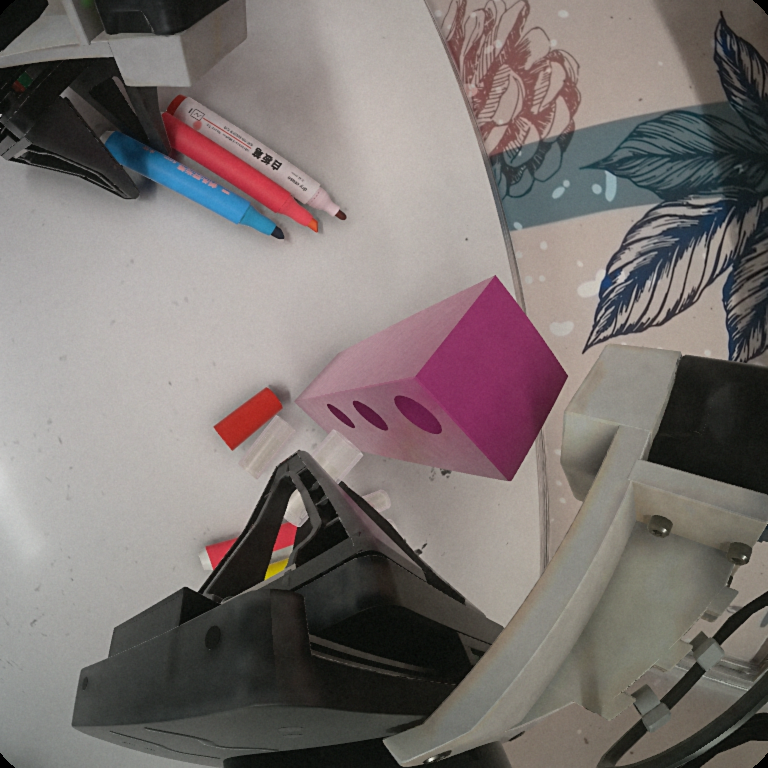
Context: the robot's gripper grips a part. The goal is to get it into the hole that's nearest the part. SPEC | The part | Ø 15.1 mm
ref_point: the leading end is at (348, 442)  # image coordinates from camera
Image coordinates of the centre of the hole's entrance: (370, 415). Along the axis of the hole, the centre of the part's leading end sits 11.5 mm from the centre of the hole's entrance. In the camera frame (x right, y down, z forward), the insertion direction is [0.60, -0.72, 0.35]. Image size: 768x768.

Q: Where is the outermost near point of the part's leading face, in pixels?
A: (349, 440)
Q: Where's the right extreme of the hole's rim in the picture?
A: (387, 430)
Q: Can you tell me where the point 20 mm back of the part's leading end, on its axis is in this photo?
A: (313, 482)
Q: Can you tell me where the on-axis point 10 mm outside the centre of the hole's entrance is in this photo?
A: (353, 436)
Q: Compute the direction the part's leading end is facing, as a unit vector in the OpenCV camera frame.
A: [0.64, -0.72, 0.28]
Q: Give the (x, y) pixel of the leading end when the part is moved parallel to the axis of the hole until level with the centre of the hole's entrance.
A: (367, 419)
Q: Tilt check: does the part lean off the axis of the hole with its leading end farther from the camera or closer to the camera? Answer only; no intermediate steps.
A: closer
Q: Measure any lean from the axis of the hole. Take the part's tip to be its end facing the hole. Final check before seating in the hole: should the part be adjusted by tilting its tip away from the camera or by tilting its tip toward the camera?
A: It should be adjusted by tilting its tip 4° away from the camera.
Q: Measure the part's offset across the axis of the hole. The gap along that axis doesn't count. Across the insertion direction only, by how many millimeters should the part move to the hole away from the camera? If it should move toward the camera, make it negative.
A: -7.3 mm
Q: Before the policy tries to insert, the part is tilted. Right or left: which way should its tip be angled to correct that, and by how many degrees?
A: Left, 2 degrees
